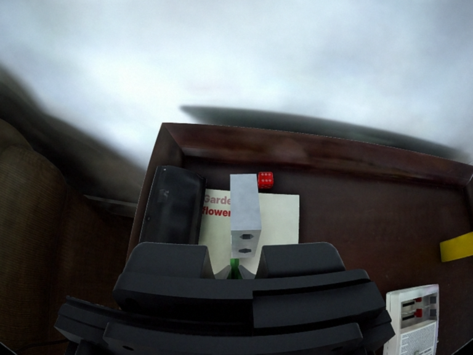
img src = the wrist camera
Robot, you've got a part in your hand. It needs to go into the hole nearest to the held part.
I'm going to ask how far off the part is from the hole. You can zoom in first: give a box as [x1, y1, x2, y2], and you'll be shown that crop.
[170, 210, 270, 310]
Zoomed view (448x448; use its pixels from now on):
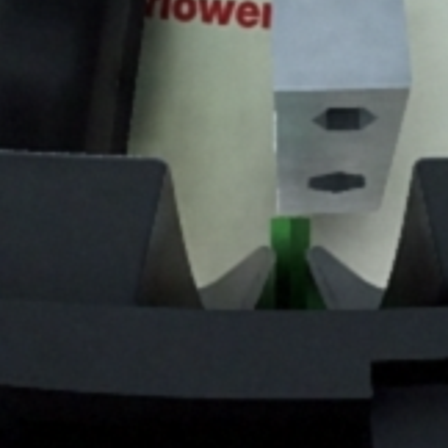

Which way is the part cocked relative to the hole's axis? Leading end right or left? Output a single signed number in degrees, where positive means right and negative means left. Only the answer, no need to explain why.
1
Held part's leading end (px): (290, 218)
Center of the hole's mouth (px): (337, 182)
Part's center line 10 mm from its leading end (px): (290, 276)
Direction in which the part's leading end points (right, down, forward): [0.00, -0.88, 0.47]
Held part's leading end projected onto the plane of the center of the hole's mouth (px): (289, 182)
